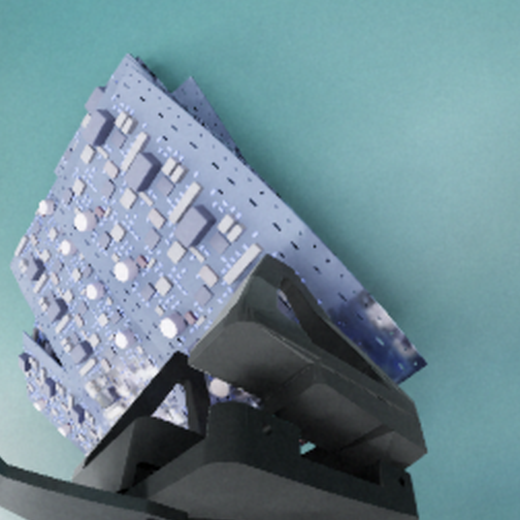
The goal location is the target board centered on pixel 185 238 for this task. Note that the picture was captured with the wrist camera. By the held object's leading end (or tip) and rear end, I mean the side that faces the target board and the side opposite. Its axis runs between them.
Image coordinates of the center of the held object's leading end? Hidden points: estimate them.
(199, 270)

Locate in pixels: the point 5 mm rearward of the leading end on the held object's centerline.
(193, 272)

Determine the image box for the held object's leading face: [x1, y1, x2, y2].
[54, 66, 427, 467]

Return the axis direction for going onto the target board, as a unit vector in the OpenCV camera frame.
[0.52, -0.33, 0.79]

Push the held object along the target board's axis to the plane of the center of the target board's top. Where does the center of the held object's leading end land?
(218, 261)

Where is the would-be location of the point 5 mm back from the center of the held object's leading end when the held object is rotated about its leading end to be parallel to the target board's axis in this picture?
(193, 273)

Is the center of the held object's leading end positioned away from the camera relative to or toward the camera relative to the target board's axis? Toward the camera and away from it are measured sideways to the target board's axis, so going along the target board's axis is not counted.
toward

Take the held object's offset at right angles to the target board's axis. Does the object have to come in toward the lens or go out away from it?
out

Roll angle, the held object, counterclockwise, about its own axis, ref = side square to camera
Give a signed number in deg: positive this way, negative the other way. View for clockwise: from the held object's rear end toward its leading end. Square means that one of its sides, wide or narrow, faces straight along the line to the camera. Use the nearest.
25

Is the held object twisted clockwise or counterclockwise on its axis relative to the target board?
counterclockwise

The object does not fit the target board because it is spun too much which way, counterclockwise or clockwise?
counterclockwise

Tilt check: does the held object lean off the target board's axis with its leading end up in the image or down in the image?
down

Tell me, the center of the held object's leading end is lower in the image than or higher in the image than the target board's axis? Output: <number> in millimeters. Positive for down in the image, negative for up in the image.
17.0

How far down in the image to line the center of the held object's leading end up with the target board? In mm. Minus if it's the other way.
-17.0
